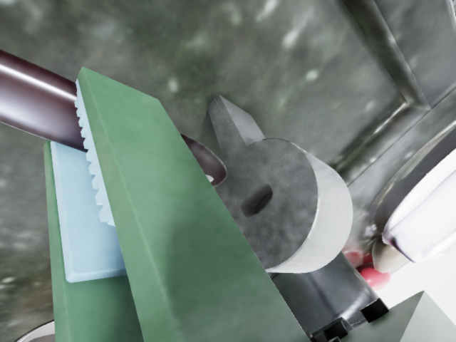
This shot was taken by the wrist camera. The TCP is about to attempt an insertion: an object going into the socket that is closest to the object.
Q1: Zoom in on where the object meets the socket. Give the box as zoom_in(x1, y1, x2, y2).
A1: zoom_in(170, 120, 280, 230)
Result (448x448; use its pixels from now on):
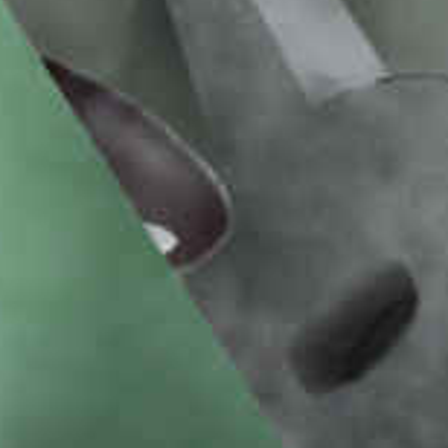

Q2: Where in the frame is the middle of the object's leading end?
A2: (212, 237)

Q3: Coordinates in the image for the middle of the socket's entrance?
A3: (351, 327)

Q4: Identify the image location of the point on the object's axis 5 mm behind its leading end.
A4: (175, 222)

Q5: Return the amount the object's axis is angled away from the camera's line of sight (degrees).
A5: 54°

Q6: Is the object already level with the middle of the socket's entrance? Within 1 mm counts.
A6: no

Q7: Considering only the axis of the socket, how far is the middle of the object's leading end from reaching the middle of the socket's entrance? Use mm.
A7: 19.8 mm

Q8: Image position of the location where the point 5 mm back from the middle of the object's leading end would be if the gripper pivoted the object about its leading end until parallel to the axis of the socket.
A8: (176, 224)

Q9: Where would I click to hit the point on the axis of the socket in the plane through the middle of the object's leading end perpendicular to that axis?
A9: (225, 286)

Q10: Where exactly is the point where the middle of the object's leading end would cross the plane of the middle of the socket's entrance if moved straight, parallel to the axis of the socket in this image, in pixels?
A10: (336, 281)

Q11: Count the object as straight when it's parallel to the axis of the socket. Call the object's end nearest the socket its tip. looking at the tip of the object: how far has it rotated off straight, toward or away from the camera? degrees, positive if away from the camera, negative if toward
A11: -5°

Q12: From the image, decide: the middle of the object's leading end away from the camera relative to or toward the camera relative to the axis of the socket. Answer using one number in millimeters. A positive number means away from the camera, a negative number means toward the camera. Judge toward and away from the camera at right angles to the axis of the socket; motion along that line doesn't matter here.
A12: 4.2

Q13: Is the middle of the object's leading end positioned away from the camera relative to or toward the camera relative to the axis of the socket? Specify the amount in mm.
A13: away, 4.2 mm
